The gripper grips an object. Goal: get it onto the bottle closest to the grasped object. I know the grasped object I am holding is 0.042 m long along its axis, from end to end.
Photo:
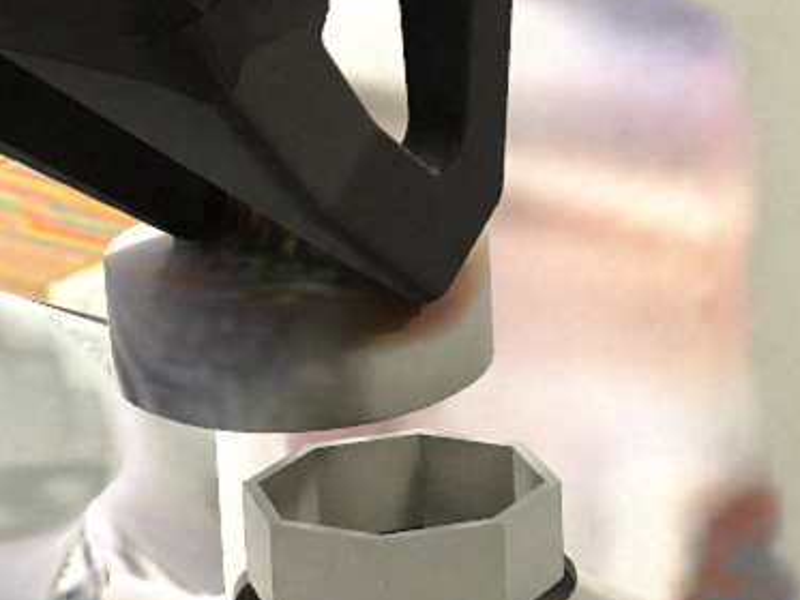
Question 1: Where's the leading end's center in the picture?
[305, 368]

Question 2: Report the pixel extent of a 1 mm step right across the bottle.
10.1

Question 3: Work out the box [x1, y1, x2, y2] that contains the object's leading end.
[113, 306, 492, 438]

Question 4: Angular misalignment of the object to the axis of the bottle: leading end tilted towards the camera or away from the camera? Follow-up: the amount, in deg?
2 degrees away

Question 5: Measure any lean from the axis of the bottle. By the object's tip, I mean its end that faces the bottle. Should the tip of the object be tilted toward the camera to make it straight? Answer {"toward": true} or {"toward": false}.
{"toward": true}

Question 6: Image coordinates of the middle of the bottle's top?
[401, 481]

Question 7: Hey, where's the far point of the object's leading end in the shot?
[304, 307]

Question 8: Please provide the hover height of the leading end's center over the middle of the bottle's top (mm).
12.3

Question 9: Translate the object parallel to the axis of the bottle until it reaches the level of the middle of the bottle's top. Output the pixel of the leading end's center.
[311, 486]

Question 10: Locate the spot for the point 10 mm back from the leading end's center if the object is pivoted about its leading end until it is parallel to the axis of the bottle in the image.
[300, 270]

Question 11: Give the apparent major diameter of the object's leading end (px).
381

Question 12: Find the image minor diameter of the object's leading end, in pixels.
129

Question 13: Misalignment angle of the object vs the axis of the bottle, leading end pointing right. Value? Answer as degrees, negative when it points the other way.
1
